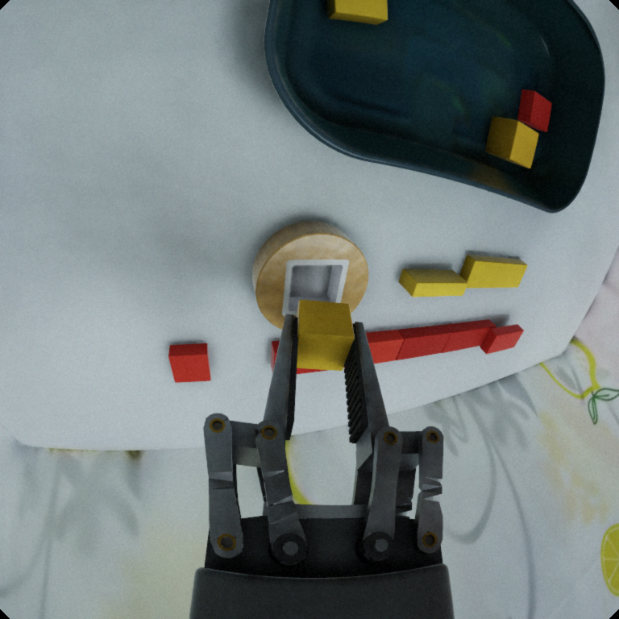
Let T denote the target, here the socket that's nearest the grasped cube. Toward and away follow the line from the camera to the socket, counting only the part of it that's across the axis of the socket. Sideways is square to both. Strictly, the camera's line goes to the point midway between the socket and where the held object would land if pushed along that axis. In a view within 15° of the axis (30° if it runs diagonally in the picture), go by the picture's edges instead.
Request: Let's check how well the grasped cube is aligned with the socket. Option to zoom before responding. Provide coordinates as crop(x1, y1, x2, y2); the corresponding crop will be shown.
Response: crop(230, 240, 380, 390)
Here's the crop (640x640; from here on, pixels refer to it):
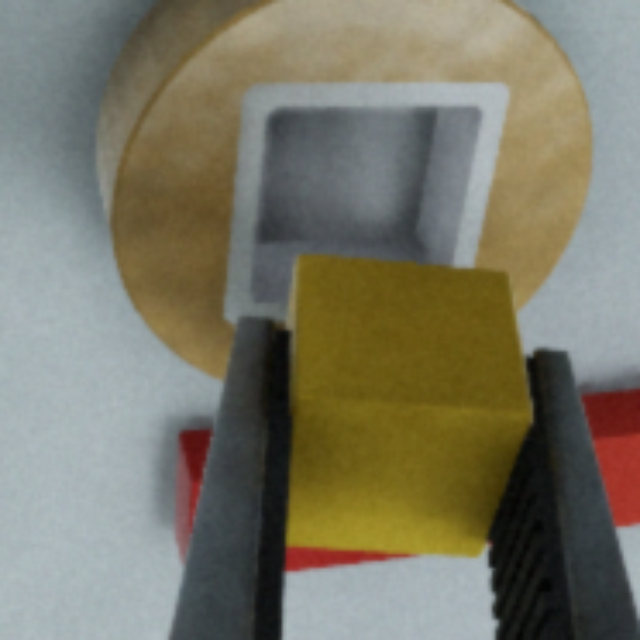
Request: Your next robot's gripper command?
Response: Tilt the grasped cube's back end 15.7° right, pivoting on its leading end. Shift the grasped cube 5.2 mm right and 9.5 mm to the near side. Then slide it straight in.
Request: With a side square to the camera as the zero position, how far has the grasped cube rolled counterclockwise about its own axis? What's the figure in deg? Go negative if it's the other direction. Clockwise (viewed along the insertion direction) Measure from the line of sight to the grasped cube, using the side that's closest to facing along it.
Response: -11.0
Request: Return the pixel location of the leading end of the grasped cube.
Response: [388, 337]
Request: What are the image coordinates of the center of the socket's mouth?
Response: [363, 206]
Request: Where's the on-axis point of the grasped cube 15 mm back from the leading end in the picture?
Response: [392, 417]
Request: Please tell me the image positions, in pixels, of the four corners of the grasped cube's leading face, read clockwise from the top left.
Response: [296, 246], [512, 266], [468, 415], [275, 400]
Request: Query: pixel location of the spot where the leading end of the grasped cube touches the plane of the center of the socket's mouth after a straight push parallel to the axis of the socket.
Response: [355, 268]
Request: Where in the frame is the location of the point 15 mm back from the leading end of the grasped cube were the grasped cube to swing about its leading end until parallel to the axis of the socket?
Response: [421, 406]
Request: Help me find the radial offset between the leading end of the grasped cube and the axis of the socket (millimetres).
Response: 10.9
